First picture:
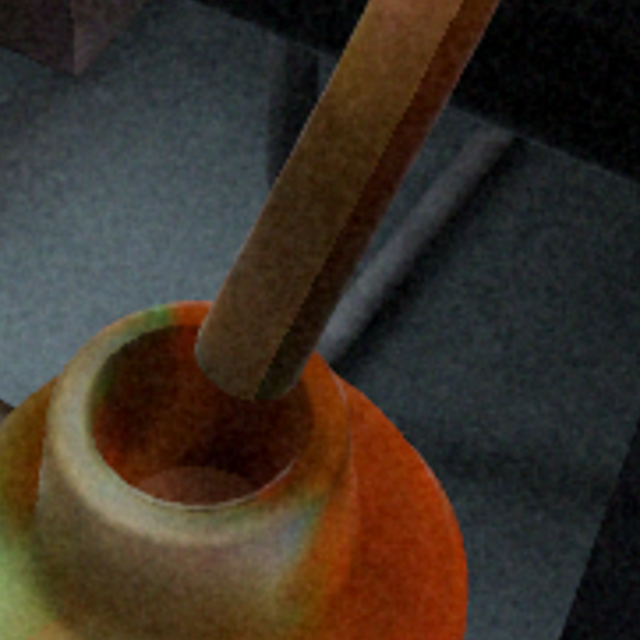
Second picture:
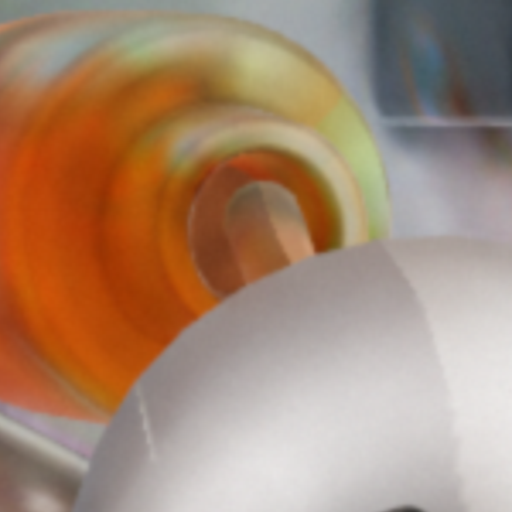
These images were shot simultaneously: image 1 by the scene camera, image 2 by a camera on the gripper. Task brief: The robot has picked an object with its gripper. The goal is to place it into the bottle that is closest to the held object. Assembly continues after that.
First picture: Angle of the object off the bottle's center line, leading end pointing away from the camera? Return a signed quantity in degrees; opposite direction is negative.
-9
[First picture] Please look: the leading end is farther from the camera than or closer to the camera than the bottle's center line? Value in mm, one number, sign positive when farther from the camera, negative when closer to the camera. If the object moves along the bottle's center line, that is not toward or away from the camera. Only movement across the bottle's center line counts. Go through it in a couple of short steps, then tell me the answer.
The first picture: leading end at (243, 369), bottle at (197, 413)
The second picture: leading end at (261, 217), bottle at (266, 232)
Let g be the gap along the axis, d the offset away from the first picture's camera, and s the offset to the right in the first picture
s ≈ 2.8 mm
In the first picture it looks 2.8 mm out along the axis: 0.59 g + 0.8 d - 0.01 s = 2.8
In the second picture it looks -1.2 mm across the axis (down is positive): 0.99 d + 0.15 s = -1.2
Solving: g = 7.0 mm, d = -1.6 mm
Answer: -1.6
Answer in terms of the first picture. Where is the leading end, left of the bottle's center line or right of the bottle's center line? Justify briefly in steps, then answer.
Leading end at (243, 369), bottle at (197, 413)
Gap along the axis ≈ 7.0 mm
Pushed straight in, it lands at (239, 434)
Its miss has a component of 42.7 px right
Scale that way ≈ 15.16 px/mm
Offset = 42.7 / 15.16 = 2.8 mm
Answer: right
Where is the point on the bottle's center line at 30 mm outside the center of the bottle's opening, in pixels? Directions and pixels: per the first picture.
(206, 79)
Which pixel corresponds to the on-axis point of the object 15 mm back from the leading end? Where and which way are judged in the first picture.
(318, 183)
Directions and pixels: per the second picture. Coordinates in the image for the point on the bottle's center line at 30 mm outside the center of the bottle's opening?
(391, 243)
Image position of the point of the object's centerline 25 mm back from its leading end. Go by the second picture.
(291, 279)
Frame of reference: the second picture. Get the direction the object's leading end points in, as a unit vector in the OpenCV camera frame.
[-0.05, -0.27, 0.96]
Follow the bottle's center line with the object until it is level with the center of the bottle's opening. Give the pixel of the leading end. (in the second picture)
(235, 216)
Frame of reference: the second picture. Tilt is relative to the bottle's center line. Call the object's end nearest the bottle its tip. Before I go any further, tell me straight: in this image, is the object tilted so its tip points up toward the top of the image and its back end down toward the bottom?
Yes
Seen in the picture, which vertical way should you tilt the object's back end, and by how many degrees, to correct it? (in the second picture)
Up, 11°
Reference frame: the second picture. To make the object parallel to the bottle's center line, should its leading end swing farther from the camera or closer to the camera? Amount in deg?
13 degrees closer
